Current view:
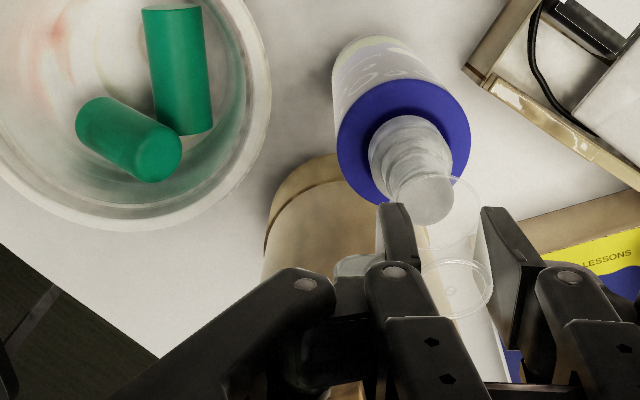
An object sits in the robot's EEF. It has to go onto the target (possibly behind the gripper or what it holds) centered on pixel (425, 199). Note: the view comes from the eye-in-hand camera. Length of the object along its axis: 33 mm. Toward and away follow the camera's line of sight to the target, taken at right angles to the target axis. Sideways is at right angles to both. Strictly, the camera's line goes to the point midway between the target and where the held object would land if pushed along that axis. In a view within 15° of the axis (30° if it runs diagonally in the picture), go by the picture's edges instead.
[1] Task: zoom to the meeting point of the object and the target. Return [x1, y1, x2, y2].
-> [350, 160, 530, 340]
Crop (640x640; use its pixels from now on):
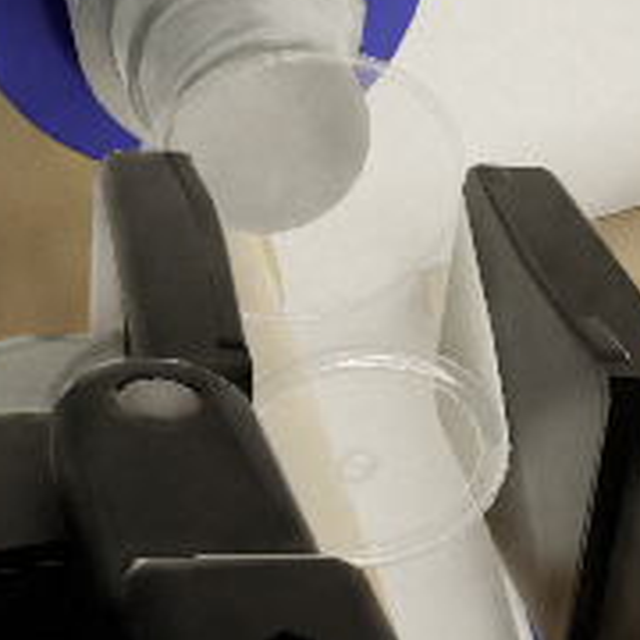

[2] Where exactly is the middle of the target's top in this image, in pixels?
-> (268, 141)

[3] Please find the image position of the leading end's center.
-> (296, 188)

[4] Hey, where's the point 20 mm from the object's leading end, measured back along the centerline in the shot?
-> (331, 346)

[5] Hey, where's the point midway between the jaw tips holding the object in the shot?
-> (316, 272)

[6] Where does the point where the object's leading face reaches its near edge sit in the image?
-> (240, 59)

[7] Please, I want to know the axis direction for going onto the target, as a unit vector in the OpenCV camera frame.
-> [0.00, -0.38, 0.93]

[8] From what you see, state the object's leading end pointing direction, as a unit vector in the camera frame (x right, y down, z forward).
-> [0.02, -0.57, 0.82]

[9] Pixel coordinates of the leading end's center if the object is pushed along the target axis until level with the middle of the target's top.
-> (288, 167)

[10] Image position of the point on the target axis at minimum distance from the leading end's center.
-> (276, 161)

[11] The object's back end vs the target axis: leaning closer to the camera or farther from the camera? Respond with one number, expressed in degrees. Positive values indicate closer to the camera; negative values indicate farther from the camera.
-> -11.2

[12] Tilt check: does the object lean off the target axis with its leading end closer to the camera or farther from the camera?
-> closer

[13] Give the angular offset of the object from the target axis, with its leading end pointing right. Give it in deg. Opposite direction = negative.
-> 5.9

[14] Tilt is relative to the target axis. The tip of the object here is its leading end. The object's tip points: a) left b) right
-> b

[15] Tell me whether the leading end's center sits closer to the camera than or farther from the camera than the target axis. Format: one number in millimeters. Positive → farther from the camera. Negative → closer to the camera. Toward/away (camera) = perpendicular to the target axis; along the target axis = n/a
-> 2.9

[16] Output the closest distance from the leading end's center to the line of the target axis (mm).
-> 3.0
